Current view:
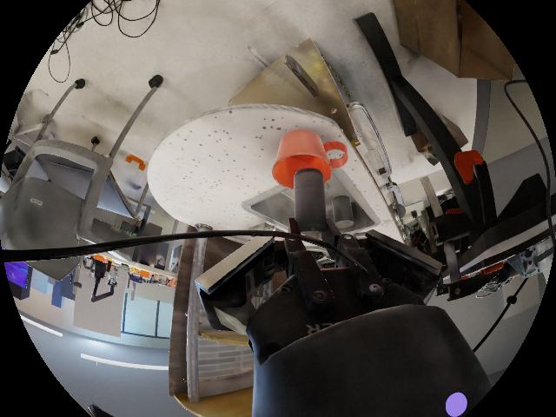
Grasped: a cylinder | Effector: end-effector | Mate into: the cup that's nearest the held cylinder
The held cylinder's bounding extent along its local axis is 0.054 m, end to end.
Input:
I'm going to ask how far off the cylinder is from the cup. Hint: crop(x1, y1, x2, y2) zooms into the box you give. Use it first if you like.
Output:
crop(220, 120, 380, 280)
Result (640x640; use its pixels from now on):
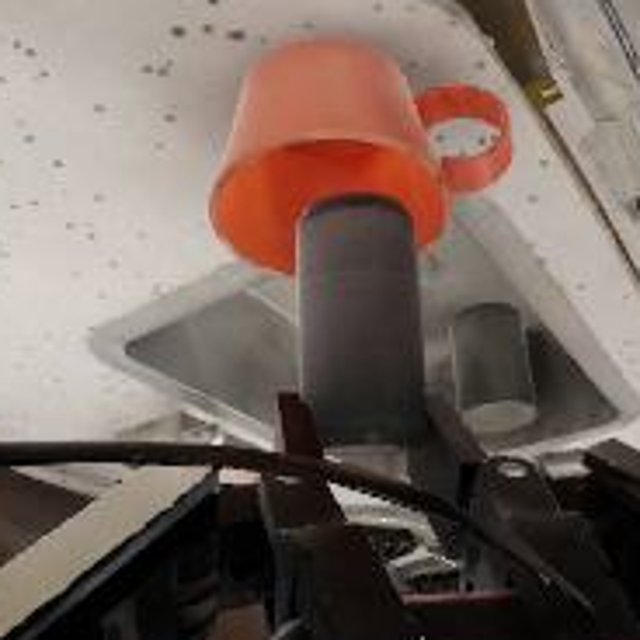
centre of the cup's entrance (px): (331, 217)
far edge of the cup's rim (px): (335, 279)
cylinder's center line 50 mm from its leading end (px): (364, 431)
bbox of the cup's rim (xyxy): [218, 140, 443, 278]
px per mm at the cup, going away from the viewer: 2.6
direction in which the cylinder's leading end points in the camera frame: [0.00, -0.98, 0.22]
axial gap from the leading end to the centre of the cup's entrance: 0.004 m
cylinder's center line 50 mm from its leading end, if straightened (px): (365, 415)
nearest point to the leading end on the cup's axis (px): (331, 229)
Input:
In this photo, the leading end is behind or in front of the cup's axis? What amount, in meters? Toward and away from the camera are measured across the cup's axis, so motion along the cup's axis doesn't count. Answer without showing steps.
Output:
in front, 0.006 m
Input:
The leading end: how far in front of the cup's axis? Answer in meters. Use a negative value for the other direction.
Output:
0.006
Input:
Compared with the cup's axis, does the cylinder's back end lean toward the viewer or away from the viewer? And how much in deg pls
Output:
away, 15°
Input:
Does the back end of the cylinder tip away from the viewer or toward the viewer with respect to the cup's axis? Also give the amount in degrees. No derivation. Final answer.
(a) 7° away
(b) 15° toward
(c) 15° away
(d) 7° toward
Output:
c
